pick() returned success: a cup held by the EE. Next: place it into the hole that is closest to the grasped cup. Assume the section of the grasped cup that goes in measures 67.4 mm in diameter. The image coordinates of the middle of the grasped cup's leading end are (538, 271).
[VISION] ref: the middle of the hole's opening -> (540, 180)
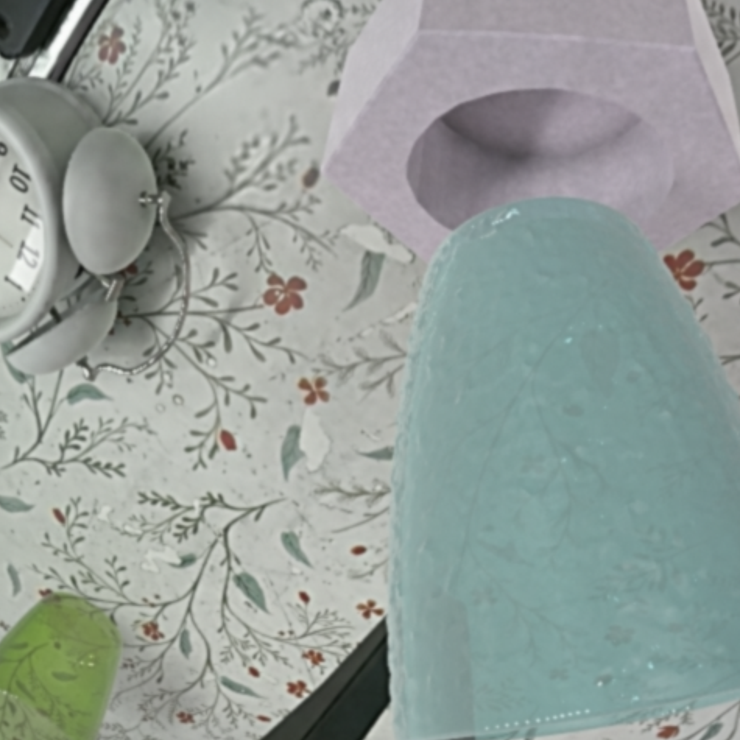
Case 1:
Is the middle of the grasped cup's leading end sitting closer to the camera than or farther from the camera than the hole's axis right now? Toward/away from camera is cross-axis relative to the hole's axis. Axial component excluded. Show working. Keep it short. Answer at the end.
Leading end at (538, 271), hole at (540, 180)
Gap along the axis ≈ 31.2 mm
Pushed straight in, it lands at (539, 165)
Its miss has a component of 15.2 px closer to the camera
Scale that way ≈ 2.37 px/mm
Offset = 15.2 / 2.37 = 6.4 mm
So: Closer

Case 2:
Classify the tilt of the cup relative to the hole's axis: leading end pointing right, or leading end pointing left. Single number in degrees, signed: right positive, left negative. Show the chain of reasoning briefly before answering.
Leading end at (538, 271)
50 mm back along its center line: (572, 472)
If it were straight, that would be at (537, 484)
The difference has a component of 34.6 px right
At about 4.97 px/mm, that's 34.6 / 4.97 = 7.0 mm
Its rear end leans asin(7.0 / 50) = 8° that way, so its leading end points left
So: -8

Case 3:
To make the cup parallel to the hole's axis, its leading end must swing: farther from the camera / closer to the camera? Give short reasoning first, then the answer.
If it were straight, the cup would be seen about 60° from end-on
It's seen about 53° from end-on
Its rear end leans 60 - 53 = 7° closer to the camera, so its leading end points farther from the camera
So: Closer

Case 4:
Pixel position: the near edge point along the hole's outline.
(540, 87)

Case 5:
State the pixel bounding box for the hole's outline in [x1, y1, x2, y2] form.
[407, 88, 672, 250]

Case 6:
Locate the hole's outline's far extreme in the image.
(539, 251)

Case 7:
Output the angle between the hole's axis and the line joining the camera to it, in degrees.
53

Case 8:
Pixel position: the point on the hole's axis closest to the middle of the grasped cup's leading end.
(539, 284)
